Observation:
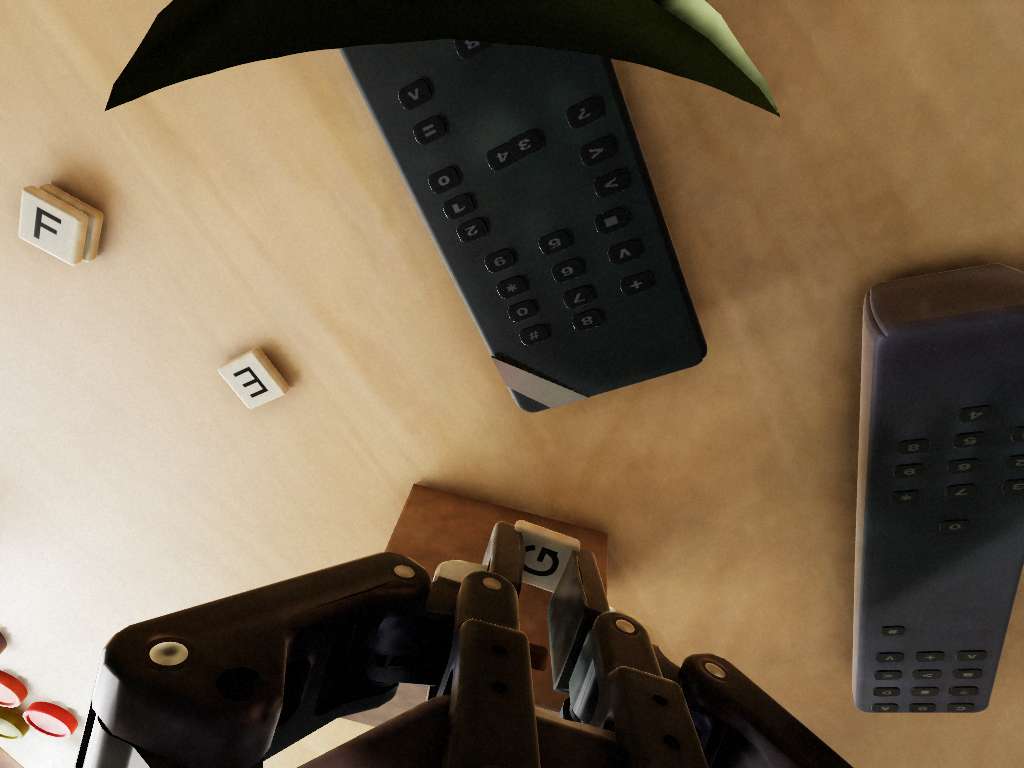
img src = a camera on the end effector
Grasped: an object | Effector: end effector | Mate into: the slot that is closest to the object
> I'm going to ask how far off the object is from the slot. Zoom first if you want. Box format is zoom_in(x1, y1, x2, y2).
zoom_in(400, 480, 620, 700)
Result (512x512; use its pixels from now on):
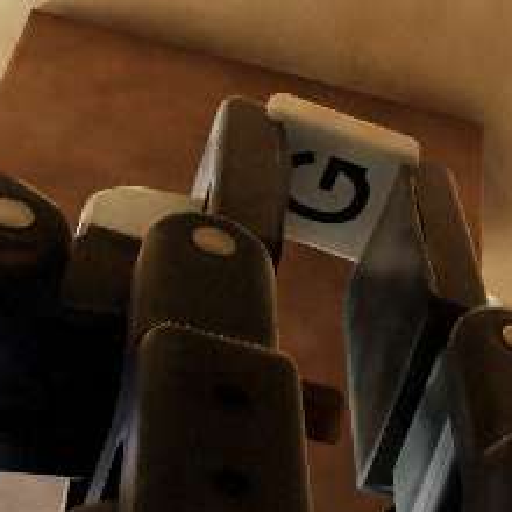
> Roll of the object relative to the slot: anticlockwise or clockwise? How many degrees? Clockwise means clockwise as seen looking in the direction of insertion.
1° clockwise
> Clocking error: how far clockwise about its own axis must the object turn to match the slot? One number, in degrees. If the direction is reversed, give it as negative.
-1
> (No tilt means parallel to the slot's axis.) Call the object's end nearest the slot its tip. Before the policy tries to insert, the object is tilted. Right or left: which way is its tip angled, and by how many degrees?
Left, 5 degrees
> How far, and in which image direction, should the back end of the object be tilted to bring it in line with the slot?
5° to the left
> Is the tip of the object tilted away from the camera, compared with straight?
No
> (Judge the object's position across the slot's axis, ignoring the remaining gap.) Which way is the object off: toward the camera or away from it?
Away from the camera, 5.6 mm.
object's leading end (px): [298, 233]
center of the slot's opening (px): [258, 396]
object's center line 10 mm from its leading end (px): [323, 175]
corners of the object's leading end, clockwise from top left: [229, 196], [371, 246], [368, 270], [223, 219]
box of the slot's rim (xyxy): [166, 347, 346, 447]
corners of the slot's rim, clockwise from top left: [179, 347], [346, 391], [340, 447], [166, 401]
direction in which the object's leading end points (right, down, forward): [-0.30, 0.84, 0.46]
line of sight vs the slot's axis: 35°
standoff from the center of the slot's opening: 25.4 mm
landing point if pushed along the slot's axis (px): [258, 356]
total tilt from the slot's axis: 8°
